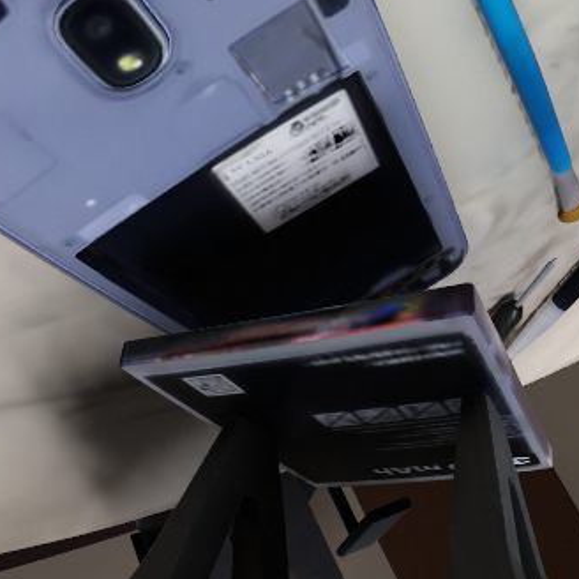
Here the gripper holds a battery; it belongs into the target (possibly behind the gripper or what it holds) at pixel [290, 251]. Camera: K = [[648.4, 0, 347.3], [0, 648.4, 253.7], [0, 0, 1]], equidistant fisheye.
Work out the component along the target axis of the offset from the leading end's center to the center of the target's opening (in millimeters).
43 mm
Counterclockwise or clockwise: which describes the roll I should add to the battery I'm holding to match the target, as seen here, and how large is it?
Clockwise, 3°.
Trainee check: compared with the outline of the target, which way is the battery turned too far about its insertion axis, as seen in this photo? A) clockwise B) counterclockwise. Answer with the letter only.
B
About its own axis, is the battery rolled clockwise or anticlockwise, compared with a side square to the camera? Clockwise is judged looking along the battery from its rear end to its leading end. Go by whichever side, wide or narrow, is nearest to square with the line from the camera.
anticlockwise
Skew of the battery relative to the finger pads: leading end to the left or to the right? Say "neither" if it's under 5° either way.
neither
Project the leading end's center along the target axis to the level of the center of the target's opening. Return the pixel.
(289, 247)
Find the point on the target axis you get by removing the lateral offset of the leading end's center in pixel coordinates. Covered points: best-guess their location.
(370, 411)
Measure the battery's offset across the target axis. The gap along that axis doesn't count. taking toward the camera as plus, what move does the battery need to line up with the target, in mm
-2 mm
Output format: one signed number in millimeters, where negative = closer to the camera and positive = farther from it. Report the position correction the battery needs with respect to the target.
2
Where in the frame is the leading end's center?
(370, 408)
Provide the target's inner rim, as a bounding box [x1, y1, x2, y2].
[70, 67, 444, 366]
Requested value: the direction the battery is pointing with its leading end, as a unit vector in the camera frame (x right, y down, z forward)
[0.06, -0.82, 0.57]
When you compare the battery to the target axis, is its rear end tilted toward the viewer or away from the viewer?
toward
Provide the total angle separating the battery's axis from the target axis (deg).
28°
